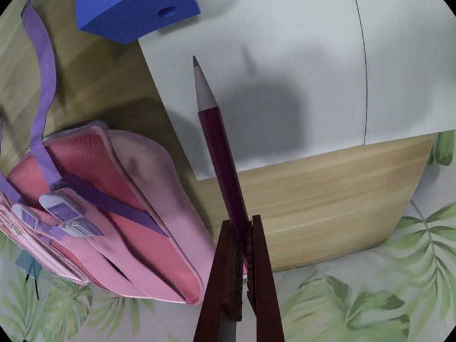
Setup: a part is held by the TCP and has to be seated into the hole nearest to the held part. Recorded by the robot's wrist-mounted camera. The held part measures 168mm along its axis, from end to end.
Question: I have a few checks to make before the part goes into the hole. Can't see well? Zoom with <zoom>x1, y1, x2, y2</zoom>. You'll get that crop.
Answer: <zoom>110, 0, 260, 150</zoom>
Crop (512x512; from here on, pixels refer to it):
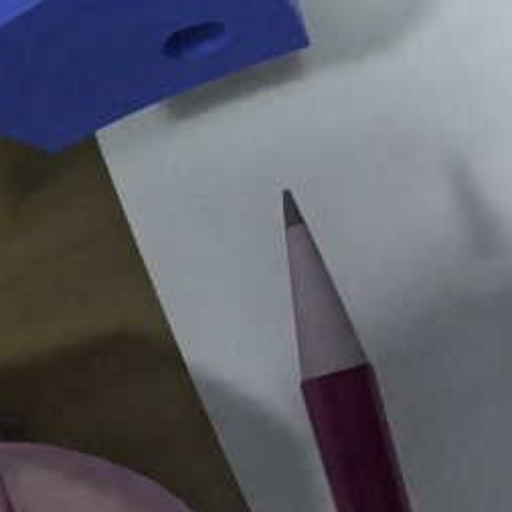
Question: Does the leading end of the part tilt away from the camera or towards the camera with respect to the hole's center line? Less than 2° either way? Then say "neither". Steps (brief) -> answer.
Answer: If it were straight, the part would be seen about 75° from end-on
It's seen about 74° from end-on
Its tail end leans 75 - 74 = 1° towards the camera, so its leading end points away from the camera
Final answer: neither
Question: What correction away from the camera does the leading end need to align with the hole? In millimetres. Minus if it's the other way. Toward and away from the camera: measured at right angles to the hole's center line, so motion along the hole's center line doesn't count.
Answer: 7.9
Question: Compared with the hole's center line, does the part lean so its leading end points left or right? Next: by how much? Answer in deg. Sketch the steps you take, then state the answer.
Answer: Leading end at (285, 190)
30 mm back along its center line: (357, 449)
If it were straight, that would be at (358, 448)
The difference has a component of 1.8 px left
At about 9.09 px/mm, that's 1.8 / 9.09 = 0.2 mm
Its tail end leans asin(0.2 / 30) = 0° that way
Final answer: 0°
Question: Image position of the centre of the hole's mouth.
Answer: (197, 41)
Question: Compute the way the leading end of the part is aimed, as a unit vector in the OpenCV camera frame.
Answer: [-0.25, -0.90, -0.35]
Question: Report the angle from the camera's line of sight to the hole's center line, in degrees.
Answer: 60°
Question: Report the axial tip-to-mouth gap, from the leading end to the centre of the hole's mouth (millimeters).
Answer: 26.2 mm
